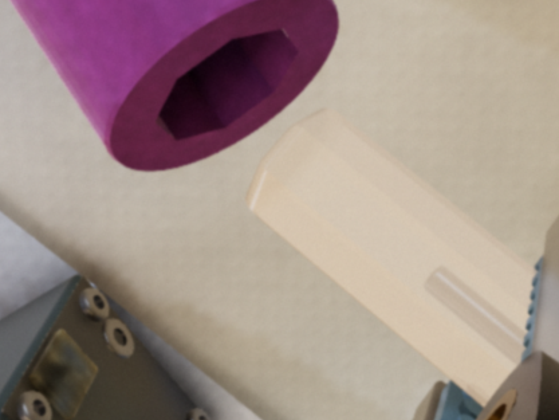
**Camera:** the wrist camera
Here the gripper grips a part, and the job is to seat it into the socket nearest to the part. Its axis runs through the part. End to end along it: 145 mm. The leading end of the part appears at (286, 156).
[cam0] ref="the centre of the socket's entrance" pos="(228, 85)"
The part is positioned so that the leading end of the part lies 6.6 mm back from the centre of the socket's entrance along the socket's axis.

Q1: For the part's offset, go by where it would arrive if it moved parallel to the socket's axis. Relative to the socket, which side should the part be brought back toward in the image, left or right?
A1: Left
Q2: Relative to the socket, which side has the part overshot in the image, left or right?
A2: Right
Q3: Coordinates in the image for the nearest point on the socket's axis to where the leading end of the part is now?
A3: (260, 131)
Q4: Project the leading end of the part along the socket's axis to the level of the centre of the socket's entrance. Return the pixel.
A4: (255, 113)
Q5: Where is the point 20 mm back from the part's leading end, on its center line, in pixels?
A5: (417, 264)
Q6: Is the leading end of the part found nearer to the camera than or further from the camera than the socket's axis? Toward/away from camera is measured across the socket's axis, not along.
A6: further
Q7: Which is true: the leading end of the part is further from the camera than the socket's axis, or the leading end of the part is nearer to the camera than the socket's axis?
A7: further
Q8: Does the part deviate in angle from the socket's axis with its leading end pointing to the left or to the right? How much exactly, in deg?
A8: left, 14°
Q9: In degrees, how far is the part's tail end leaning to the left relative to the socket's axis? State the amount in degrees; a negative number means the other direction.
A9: -14
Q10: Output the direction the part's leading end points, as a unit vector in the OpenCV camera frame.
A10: [-0.75, -0.60, 0.25]
